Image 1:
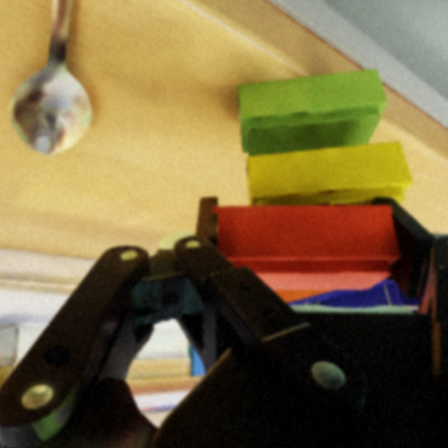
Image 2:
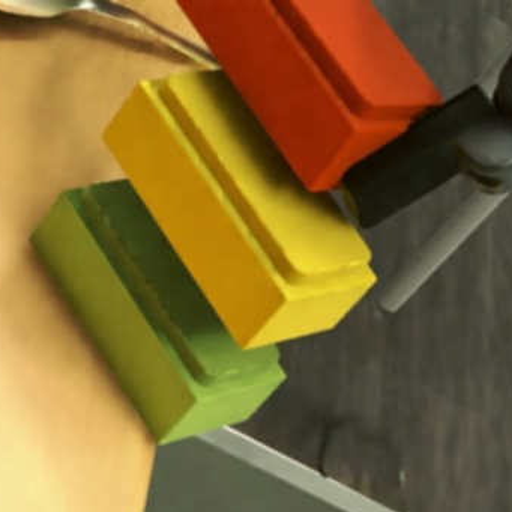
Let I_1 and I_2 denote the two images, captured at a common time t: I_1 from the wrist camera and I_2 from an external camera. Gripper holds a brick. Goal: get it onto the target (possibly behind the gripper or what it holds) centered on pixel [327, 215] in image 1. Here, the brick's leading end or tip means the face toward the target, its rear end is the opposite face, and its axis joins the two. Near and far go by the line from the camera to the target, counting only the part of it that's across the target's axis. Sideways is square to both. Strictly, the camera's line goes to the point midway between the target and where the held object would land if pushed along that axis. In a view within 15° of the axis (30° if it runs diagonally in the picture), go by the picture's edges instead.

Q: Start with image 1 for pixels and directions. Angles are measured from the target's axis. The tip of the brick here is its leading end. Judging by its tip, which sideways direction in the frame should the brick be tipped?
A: Left

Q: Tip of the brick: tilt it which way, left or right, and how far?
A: 3° to the left

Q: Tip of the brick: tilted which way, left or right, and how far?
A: 3° to the right

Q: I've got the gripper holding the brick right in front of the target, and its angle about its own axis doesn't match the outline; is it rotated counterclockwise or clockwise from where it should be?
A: It's rotated 5° clockwise from where it should be.

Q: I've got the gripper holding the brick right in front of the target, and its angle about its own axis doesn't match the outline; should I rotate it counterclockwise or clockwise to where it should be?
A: Rotate it 5° counterclockwise.

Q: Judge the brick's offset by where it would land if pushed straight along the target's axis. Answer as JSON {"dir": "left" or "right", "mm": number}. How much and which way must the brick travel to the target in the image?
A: {"dir": "right", "mm": 13}

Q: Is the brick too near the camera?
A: Yes
